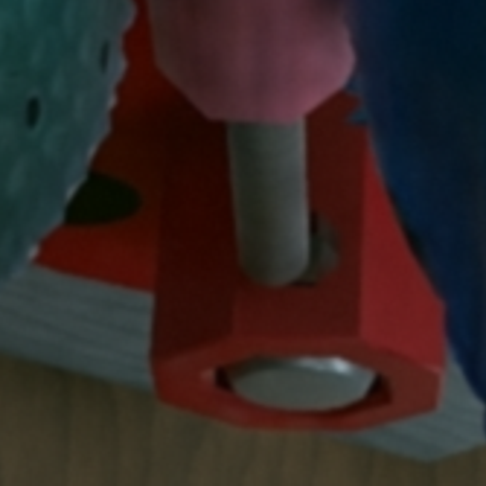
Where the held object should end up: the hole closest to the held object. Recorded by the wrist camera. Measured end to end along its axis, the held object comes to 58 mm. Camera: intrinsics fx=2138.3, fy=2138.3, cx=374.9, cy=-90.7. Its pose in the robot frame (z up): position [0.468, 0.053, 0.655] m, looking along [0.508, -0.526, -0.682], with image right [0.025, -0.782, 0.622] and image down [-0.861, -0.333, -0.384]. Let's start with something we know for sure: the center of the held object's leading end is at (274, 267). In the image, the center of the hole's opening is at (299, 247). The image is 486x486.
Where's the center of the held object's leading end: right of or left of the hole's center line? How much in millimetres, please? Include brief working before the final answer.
Leading end at (274, 267), hole at (299, 247)
Gap along the axis ≈ 0.9 mm
Pushed straight in, it lands at (274, 271)
Its miss has a component of 25.5 px left
Scale that way ≈ 13.72 px/mm
Offset = 25.5 / 13.72 = 1.9 mm
Final answer: left, 1.9 mm
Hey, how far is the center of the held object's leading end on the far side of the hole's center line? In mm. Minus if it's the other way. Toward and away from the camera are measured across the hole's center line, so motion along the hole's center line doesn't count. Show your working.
Leading end at (274, 267), hole at (299, 247)
Gap along the axis ≈ 0.9 mm
Pushed straight in, it lands at (274, 271)
Its miss has a component of 23.3 px towards the camera
Scale that way ≈ 12.94 px/mm
Offset = 23.3 / 12.94 = 1.8 mm
Final answer: -1.8
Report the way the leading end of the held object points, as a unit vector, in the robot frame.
[-0.10, -0.62, -0.78]
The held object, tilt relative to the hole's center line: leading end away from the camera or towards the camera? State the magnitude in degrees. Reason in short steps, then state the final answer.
If it were straight, the held object would be seen about 21° from end-on
It's seen about 27° from end-on
Its back end leans 27 - 21 = 6° away from the camera, so its leading end points towards the camera
Final answer: towards, 6 degrees
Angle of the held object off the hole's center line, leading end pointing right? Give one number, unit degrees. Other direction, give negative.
1
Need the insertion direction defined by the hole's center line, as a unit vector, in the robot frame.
[0.00, -0.60, -0.80]
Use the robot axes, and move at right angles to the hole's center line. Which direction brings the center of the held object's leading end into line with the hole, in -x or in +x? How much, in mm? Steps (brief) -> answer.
Move right ≈ 1.9 mm, along [0.07, -0.80, 0.60]
Move away from the camera ≈ 1.8 mm, along [1.00, 0.06, -0.04]
x: 1.9 × 0.07 + 1.8 × 1.0 = 1.9 mm
Final answer: +x, 1.9 mm
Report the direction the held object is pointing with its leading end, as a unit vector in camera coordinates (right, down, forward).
[-0.01, 0.59, 0.81]
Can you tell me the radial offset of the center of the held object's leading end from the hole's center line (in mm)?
2.6 mm
